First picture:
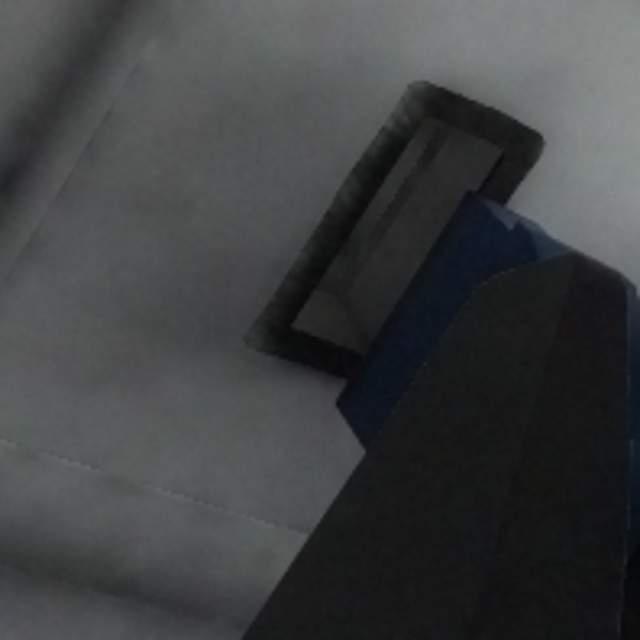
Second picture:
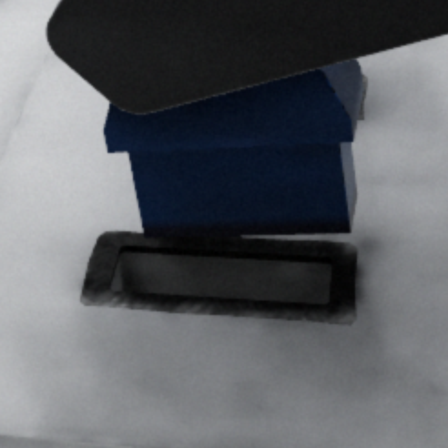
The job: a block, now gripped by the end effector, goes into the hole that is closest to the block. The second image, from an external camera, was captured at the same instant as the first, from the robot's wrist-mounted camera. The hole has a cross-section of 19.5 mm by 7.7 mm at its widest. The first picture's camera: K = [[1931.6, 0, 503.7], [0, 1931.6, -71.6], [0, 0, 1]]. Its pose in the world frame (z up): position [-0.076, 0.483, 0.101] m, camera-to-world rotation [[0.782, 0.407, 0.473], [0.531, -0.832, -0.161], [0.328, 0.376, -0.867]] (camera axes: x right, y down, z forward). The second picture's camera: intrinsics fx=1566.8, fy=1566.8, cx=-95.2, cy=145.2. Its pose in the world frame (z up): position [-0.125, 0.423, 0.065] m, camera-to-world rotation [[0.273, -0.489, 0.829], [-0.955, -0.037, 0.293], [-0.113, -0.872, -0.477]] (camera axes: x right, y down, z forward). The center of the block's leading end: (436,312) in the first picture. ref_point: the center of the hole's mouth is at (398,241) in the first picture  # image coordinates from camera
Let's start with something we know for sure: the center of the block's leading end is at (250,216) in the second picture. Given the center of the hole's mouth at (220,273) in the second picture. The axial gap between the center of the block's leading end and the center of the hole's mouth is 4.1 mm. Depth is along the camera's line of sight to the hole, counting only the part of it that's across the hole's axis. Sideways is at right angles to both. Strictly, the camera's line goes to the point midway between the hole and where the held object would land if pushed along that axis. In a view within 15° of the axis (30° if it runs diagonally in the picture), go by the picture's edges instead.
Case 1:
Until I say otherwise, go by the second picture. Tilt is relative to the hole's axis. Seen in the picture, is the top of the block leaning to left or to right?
left
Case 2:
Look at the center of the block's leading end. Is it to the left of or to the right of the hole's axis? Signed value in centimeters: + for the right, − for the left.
+0.27
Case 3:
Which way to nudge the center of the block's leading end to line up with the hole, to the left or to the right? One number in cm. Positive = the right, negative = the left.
-0.27
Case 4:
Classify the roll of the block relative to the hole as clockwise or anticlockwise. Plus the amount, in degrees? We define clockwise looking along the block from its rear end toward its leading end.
3 deg clockwise
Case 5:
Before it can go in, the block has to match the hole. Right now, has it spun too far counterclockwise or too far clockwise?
clockwise
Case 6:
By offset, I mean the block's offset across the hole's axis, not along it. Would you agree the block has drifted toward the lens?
No
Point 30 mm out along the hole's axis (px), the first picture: (539,500)
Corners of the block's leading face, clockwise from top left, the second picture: (158,200), (357,194), (350,233), (144,237)
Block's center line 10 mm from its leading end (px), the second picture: (235,119)
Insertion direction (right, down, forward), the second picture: [0.11, 0.87, 0.48]
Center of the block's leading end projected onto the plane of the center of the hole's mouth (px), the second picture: (250,254)
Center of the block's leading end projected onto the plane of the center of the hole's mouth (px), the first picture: (420,282)
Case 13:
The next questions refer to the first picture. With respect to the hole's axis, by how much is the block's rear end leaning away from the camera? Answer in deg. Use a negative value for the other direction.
-4
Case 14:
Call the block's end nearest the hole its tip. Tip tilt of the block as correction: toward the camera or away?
As correction, the tip should be tilted 4° toward the camera.
